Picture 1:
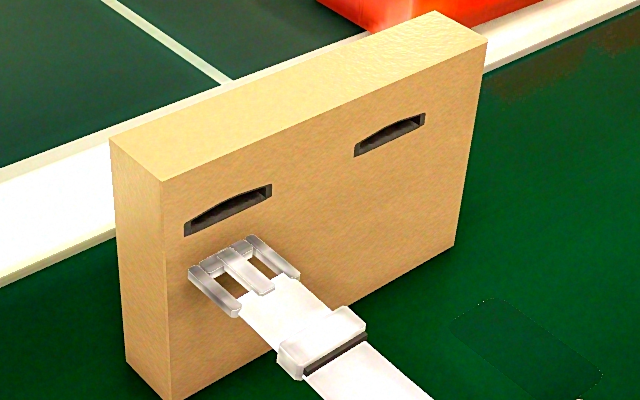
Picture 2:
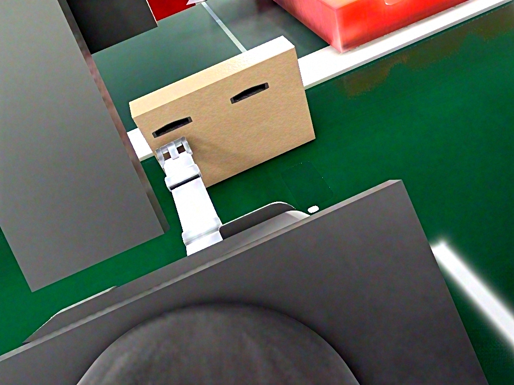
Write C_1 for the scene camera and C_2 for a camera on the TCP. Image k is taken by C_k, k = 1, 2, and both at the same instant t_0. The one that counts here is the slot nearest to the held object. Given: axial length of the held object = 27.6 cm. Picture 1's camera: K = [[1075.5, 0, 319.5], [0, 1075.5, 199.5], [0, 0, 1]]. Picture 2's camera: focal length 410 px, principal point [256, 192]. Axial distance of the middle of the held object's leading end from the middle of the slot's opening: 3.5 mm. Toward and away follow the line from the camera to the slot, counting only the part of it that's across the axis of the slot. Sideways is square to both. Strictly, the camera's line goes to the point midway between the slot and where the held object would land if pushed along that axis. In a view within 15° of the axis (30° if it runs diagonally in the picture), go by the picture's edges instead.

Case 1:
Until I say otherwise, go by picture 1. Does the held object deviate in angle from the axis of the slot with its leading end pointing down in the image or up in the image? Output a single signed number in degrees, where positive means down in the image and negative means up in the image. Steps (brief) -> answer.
Leading end at [219, 251]
30 mm back along its center line: [300, 327]
If it were straight, that would be at [301, 321]
The difference has a component of 5.3 px down in the image
At about 4.55 px/mm, that's 5.3 / 4.55 = 1.2 mm
Its back end leans asin(1.2 / 30) = 2° that way, so its leading end points up in the image
So: -2

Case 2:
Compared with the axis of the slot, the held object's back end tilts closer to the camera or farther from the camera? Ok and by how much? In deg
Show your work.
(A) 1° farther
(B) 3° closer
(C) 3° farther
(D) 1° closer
Leading end at [219, 251]
30 mm back along its center line: [300, 327]
If it were straight, that would be at [301, 321]
The difference has a component of 3.7 px farther from the camera
At about 2.4 px/mm, that's 3.7 / 2.4 = 1.5 mm
Its back end leans asin(1.5 / 30) = 3° that way, so its leading end points closer to the camera
So: C
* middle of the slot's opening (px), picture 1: [229, 207]
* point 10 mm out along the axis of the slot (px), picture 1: [255, 229]
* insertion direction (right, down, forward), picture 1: [-0.66, -0.49, 0.58]
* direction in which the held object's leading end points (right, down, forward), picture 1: [-0.65, -0.54, 0.54]
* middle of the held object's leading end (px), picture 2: [170, 143]
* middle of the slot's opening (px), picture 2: [171, 126]
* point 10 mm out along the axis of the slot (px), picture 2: [174, 134]
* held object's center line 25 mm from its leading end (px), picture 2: [178, 166]
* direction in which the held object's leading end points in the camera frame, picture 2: [-0.33, -0.64, 0.69]
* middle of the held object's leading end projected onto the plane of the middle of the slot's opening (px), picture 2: [169, 140]
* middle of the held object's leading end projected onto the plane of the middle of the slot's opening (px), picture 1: [210, 244]
